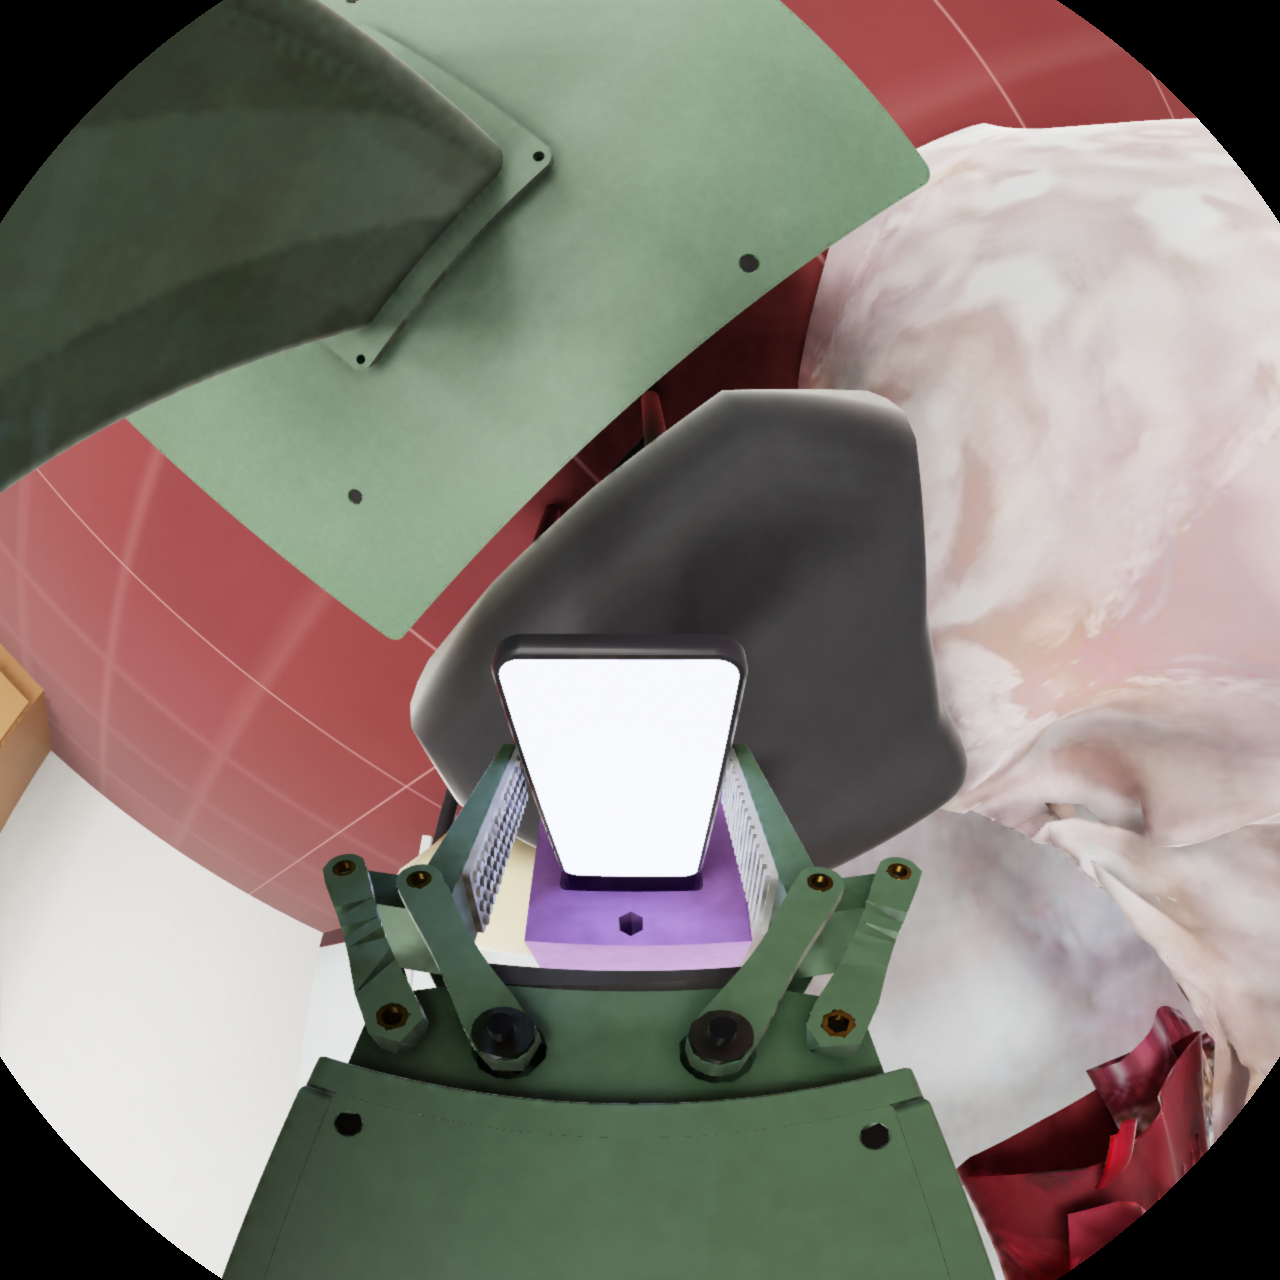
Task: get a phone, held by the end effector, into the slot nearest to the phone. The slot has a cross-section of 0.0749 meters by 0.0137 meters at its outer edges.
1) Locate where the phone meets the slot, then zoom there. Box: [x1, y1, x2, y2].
[440, 560, 970, 1090]
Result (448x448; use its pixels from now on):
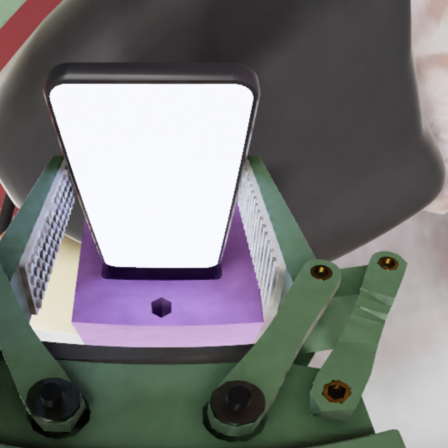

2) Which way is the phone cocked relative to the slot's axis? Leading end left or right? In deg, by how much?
0 degrees

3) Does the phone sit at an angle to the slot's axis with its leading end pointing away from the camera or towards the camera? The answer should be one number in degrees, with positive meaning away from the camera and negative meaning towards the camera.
6

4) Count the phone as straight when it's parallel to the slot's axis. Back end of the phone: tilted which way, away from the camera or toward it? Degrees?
Toward the camera, 6°

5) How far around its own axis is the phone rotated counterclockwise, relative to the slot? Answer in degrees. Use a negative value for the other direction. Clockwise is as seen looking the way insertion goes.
0

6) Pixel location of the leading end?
(161,262)

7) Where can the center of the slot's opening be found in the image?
(161,270)

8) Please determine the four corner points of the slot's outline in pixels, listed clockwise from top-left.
(102,259), (221,260), (222,279), (100,278)

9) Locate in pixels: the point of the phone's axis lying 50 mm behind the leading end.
(159,228)

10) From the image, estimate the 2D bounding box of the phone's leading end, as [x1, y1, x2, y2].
[111, 256, 211, 268]

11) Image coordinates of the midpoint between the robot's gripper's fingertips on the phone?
(156,175)

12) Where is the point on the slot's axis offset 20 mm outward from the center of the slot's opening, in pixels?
(160,256)

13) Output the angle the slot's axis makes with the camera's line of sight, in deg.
26 degrees

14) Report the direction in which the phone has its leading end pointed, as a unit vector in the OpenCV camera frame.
[0.01, 0.72, 0.70]

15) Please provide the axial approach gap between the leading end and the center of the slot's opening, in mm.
11 mm

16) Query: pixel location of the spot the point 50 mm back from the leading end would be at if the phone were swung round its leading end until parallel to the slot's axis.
(159,219)

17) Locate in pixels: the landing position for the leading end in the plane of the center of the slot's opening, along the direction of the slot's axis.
(162,270)
